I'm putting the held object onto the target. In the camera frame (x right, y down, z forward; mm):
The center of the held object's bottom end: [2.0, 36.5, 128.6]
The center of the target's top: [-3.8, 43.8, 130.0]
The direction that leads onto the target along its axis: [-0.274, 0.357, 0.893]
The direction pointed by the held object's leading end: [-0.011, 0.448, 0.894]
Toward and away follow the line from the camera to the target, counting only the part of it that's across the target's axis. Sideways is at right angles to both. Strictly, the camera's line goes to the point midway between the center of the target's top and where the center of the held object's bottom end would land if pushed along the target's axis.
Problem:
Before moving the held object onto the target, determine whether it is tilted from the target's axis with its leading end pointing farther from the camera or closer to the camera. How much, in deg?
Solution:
farther, 13°
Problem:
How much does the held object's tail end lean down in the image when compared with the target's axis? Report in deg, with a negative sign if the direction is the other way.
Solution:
-9
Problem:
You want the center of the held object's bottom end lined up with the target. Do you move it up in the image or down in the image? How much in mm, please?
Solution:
down, 4.7 mm
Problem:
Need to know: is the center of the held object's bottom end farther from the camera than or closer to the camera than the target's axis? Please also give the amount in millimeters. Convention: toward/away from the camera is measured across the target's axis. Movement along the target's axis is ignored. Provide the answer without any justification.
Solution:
farther, 6.1 mm
